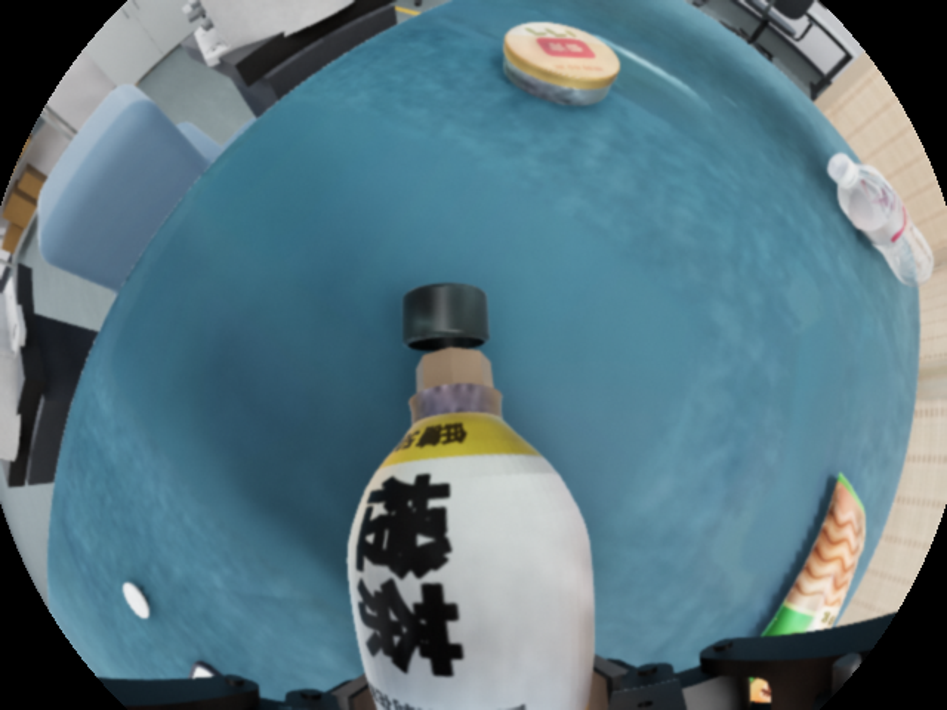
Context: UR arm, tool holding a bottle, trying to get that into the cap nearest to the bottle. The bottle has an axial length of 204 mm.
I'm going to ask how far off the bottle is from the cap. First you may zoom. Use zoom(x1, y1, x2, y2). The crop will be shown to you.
zoom(290, 300, 630, 640)
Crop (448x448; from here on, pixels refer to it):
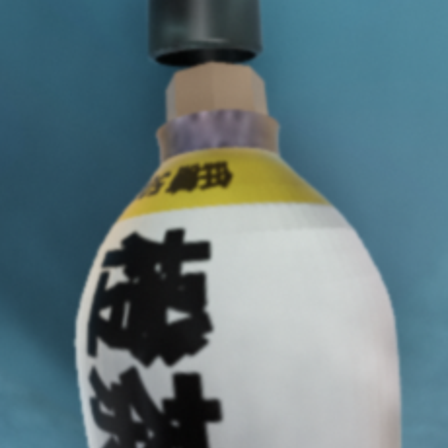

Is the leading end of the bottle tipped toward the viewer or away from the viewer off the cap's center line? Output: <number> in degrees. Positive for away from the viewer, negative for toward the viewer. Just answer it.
20

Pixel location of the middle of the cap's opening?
(205, 58)

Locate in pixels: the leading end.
(214, 85)

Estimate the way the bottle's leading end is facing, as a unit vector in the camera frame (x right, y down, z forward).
[-0.09, -0.88, 0.46]

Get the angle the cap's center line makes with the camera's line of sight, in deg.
80

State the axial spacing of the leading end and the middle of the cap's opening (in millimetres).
7.3

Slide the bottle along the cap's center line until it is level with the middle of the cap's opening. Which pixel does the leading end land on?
(213, 56)
